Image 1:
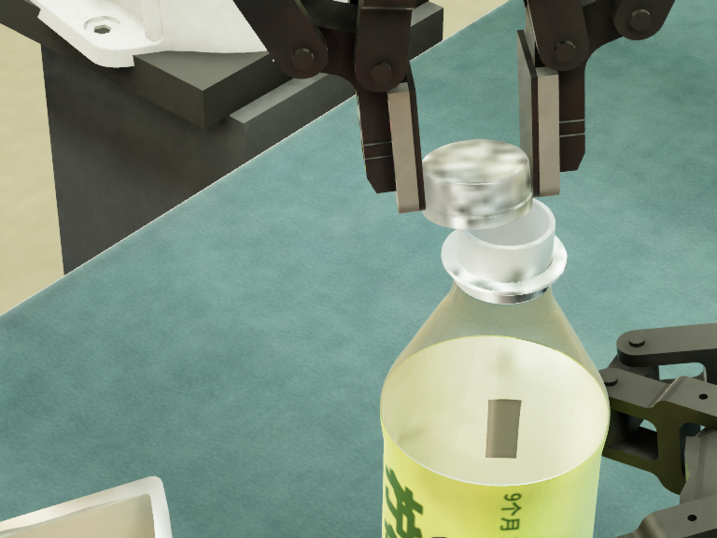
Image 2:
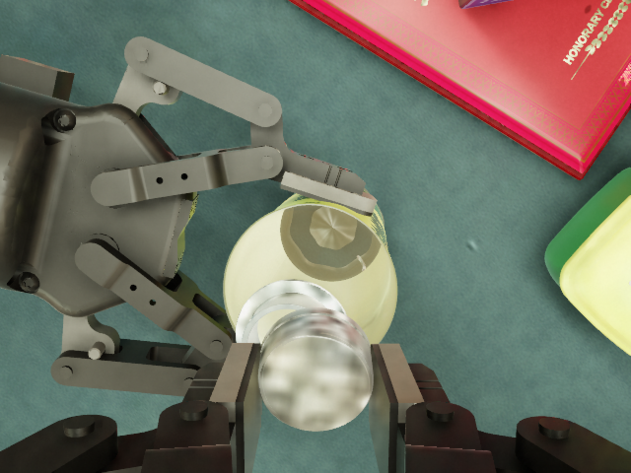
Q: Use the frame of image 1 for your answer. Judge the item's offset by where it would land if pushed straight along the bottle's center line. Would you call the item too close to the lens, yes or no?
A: Yes
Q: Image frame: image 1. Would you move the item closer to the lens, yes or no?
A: No
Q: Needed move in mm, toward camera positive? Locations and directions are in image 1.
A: -1.3 mm
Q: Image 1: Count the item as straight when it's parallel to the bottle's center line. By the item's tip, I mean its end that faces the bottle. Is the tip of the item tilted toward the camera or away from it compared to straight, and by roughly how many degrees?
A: Toward the camera, 9°
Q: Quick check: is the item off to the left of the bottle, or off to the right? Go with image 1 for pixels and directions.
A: It's off to the left.
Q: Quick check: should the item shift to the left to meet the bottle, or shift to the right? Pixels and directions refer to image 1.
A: It should shift to the right.
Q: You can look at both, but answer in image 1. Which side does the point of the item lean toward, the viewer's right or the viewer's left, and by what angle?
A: The viewer's right, 5°
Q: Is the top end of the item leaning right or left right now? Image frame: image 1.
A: Left
